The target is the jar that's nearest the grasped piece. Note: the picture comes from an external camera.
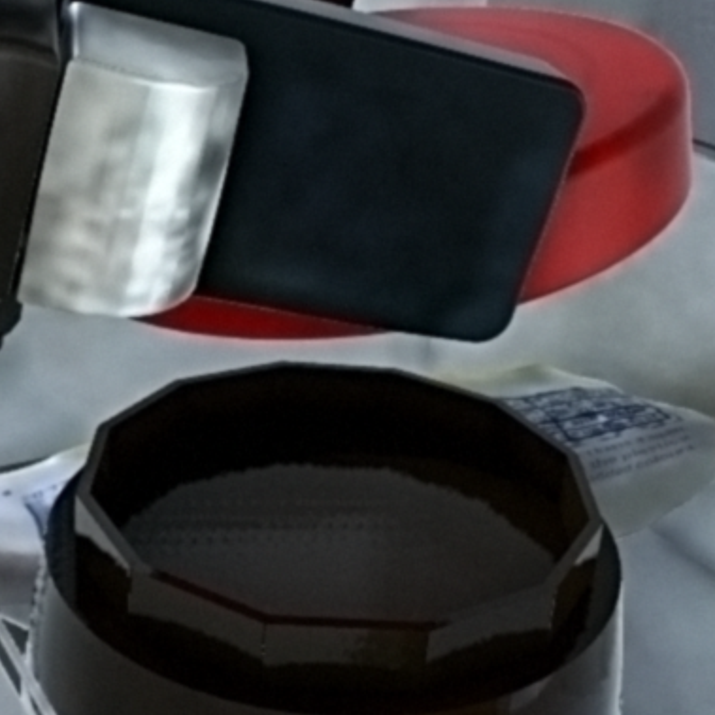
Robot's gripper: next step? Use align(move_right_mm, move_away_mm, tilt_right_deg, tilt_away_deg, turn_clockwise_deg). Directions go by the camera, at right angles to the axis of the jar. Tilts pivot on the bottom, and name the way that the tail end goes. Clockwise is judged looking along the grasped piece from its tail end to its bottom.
align(0.0, -0.6, 12, 4, 0)
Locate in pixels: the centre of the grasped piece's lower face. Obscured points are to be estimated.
(370, 191)
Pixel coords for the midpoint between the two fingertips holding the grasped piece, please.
(464, 97)
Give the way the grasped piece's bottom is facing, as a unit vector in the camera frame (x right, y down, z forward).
[0.11, 0.90, 0.43]
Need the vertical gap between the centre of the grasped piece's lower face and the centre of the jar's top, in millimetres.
32 mm
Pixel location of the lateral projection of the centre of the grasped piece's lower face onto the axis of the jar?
(370, 193)
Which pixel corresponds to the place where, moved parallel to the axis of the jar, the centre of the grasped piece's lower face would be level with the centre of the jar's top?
(343, 468)
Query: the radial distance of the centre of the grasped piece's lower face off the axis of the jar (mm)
1 mm
